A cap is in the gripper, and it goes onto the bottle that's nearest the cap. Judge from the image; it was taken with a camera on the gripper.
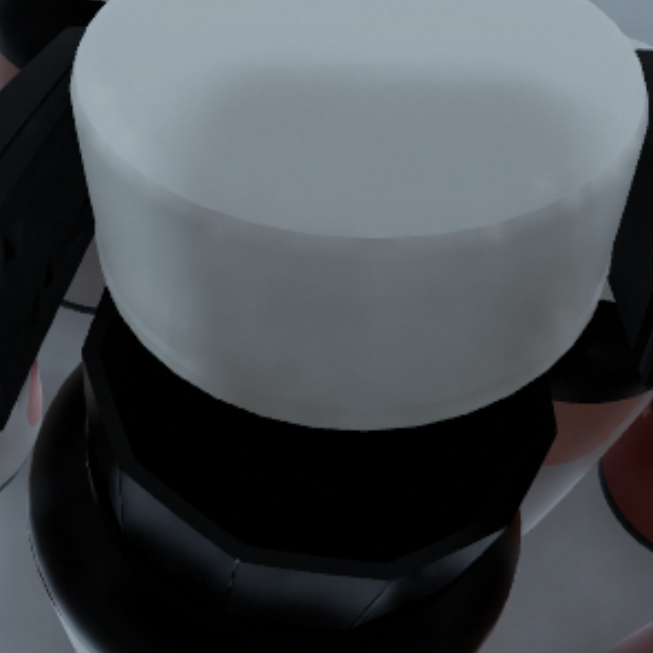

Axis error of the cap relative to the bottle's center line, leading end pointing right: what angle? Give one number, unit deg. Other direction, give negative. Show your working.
Leading end at [354, 210]
10 mm back along its center line: [358, 125]
If it were straight, that would be at [380, 129]
The difference has a component of 22.2 px left
At about 11.57 px/mm, that's 22.2 / 11.57 = 1.9 mm
Its back end leans asin(1.9 / 10) = 11° that way, so its leading end points right
Final answer: 11
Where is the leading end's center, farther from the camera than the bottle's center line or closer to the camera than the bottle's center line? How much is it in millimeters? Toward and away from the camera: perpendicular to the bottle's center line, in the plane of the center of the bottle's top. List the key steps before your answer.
Leading end at [354, 210], bottle at [330, 357]
Gap along the axis ≈ 6.0 mm
Pushed straight on, it lands at [341, 252]
Its miss has a component of 102.8 px farther from the camera
Scale that way ≈ 7.97 px/mm
Offset = 102.8 / 7.97 = 12.9 mm
Final answer: farther, 12.9 mm
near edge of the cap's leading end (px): [282, 421]
